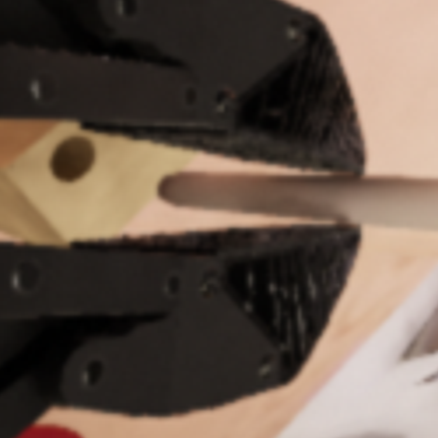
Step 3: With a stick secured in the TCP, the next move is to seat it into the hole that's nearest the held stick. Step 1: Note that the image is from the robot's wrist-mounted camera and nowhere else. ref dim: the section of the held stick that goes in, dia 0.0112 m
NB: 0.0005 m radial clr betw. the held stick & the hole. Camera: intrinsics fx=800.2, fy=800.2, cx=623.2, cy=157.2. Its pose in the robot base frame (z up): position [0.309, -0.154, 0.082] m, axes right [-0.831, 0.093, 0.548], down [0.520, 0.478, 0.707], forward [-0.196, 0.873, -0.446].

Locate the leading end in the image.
x=165, y=188
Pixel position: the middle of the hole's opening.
x=73, y=158
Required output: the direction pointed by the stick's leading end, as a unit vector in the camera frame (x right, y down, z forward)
[-1.00, -0.05, 0.07]
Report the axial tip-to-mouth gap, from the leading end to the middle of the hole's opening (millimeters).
26.4
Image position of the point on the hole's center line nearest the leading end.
x=157, y=188
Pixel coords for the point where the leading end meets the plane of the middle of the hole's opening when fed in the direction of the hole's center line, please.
x=82, y=159
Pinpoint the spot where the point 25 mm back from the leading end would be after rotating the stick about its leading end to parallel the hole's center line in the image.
x=249, y=217
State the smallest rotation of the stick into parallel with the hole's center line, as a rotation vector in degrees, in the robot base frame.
[3, 16, 2]
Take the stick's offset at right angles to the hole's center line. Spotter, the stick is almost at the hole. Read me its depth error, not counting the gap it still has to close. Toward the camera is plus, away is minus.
-2.4 mm
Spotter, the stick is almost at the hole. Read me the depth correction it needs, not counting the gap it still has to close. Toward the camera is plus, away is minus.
+2.4 mm
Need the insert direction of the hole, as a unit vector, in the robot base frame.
[0.59, 0.00, -0.81]
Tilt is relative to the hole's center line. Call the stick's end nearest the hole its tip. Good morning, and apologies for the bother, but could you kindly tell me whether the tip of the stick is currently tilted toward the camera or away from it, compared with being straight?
Toward
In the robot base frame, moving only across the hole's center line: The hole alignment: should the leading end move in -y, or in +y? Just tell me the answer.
-y
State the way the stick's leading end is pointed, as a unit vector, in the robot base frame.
[0.79, -0.06, -0.62]
